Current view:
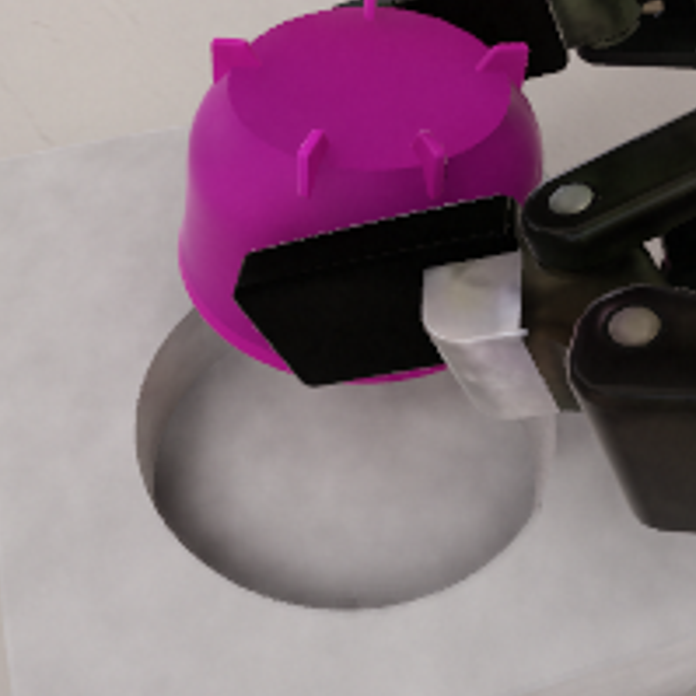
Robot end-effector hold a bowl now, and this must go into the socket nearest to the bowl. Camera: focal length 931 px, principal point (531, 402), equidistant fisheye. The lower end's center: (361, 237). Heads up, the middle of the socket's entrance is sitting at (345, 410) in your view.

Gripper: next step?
Shift the bowl 1.5 mm left and 29.0 mm to the near side. Then slide it straight in.
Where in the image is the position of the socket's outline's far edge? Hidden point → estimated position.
(351, 255)
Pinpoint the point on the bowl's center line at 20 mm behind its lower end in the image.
(366, 142)
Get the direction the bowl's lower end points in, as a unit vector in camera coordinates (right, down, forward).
[-0.16, 0.57, 0.80]
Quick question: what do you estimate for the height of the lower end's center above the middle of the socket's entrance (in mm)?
7.3
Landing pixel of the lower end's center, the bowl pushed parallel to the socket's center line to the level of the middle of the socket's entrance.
(359, 268)
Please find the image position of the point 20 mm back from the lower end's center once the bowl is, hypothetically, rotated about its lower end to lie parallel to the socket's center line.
(367, 142)
